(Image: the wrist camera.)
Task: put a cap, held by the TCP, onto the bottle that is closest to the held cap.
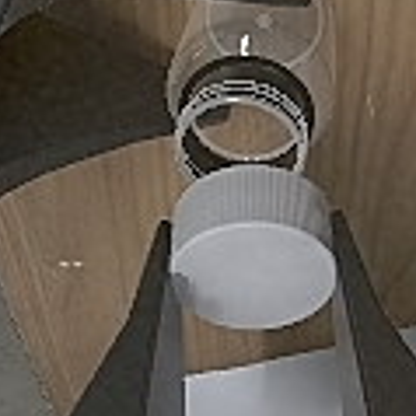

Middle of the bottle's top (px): x=238, y=153
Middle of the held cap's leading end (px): x=249, y=220
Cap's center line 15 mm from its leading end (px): x=249, y=269
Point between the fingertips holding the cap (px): x=257, y=232
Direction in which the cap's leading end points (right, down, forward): [-0.01, -0.68, 0.74]
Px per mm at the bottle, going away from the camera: 3.3
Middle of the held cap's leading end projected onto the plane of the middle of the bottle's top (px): x=256, y=175
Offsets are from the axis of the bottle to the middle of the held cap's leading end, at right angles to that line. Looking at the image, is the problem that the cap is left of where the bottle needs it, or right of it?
It's right of it.
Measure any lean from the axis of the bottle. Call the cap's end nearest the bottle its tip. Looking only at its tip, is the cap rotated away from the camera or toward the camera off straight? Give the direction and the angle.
Toward the camera, 5°
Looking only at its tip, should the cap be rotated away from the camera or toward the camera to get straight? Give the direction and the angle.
Away from the camera, 5°
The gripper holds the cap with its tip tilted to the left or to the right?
The tip is tilted to the left.
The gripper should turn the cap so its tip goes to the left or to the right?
So the tip goes to the right.
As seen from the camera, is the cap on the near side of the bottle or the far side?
far
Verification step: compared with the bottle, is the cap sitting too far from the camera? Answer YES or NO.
YES
